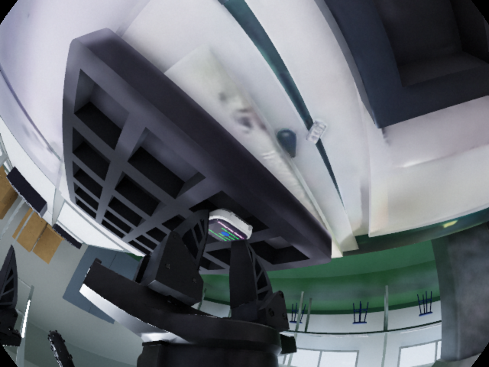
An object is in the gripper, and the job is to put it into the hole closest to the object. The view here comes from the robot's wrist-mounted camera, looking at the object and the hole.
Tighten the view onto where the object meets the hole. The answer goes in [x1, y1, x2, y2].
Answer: [150, 150, 280, 280]
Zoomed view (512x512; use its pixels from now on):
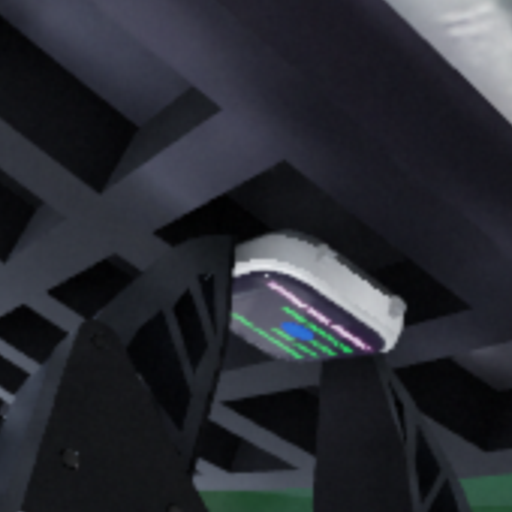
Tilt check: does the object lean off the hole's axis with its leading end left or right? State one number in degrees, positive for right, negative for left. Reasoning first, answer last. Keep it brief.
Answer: Leading end at (301, 277)
10 mm back along its center line: (285, 316)
If it were straight, that would be at (287, 315)
The difference has a component of 2.0 px left
At about 4.69 px/mm, that's 2.0 / 4.69 = 0.4 mm
Its rear end leans asin(0.4 / 10) = 2° that way, so its leading end points right
So: 2
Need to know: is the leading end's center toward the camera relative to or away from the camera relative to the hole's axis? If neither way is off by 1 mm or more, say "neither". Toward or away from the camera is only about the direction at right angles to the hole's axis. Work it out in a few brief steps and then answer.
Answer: Leading end at (301, 277), hole at (305, 270)
Gap along the axis ≈ 3.9 mm
Pushed straight in, it lands at (306, 263)
Its miss has a component of 7.7 px toward the camera
Scale that way ≈ 2.22 px/mm
Offset = 7.7 / 2.22 = 3.5 mm
So: toward
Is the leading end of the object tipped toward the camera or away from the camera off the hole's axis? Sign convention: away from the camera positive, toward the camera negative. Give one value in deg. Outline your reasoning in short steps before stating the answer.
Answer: Leading end at (301, 277)
10 mm back along its center line: (285, 316)
If it were straight, that would be at (287, 315)
The difference has a component of 1.8 px away from the camera
At about 2.04 px/mm, that's 1.8 / 2.04 = 0.9 mm
Its rear end leans asin(0.9 / 10) = 5° that way, so its leading end points toward the camera
So: -5
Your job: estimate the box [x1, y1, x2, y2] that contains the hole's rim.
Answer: [150, 158, 474, 349]
